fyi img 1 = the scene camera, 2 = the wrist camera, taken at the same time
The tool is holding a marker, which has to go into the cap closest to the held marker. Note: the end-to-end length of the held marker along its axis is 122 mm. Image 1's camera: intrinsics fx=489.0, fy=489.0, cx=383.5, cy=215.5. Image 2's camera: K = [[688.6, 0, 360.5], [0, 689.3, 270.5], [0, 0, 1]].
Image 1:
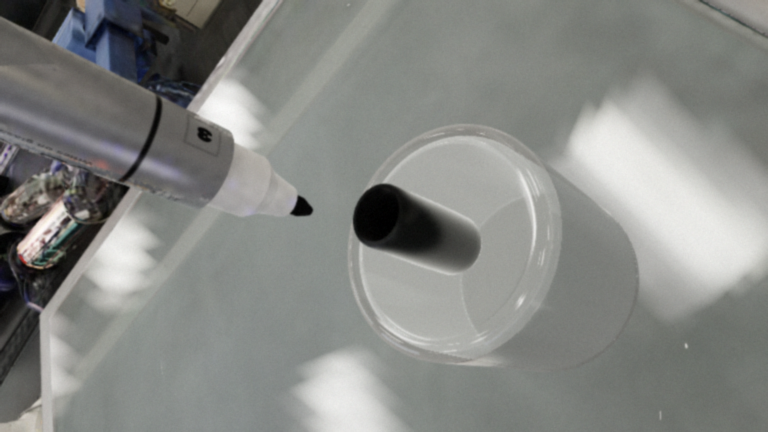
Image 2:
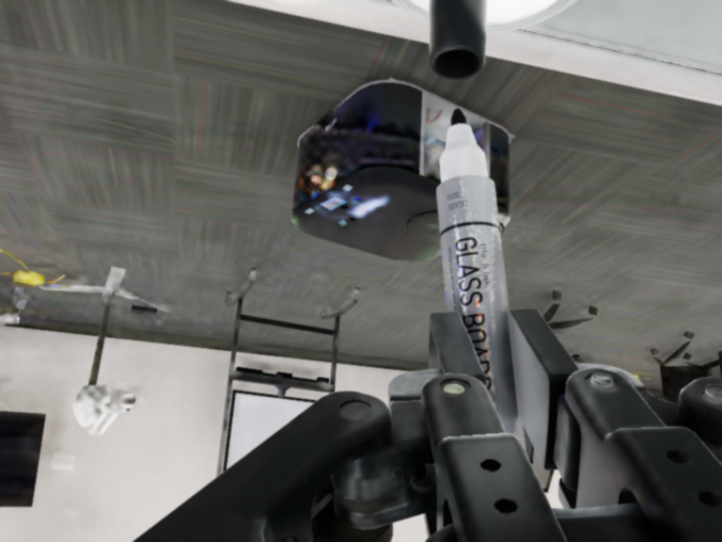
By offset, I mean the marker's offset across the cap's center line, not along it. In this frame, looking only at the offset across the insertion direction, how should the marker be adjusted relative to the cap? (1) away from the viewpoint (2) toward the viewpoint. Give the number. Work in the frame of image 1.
2

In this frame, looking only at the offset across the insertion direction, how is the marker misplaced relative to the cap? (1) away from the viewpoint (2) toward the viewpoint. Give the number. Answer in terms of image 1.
1

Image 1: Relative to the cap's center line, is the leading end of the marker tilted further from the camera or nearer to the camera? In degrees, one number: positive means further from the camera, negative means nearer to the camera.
-5

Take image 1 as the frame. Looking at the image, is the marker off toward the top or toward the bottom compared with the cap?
It's off toward the bottom of the image.

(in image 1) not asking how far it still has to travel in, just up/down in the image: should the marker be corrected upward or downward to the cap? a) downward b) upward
b

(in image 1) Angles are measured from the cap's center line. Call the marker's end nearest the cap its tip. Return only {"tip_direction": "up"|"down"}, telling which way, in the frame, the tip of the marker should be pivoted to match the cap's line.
{"tip_direction": "up"}

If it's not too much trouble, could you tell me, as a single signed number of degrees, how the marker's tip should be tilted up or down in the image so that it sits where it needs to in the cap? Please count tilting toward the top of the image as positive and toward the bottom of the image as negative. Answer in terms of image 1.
+3°
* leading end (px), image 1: [311, 211]
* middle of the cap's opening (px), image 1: [376, 214]
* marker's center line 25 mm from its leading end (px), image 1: [205, 167]
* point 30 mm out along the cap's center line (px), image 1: [280, 176]
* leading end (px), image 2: [457, 109]
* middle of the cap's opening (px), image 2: [457, 63]
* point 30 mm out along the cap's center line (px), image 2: [455, 153]
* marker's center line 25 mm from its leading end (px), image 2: [465, 190]
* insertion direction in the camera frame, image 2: [0.06, -0.94, 0.34]
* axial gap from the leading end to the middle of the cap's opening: 19 mm
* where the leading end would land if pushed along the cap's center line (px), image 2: [458, 53]
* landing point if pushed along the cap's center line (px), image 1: [367, 231]

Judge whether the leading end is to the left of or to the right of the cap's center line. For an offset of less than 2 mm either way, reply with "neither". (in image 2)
neither
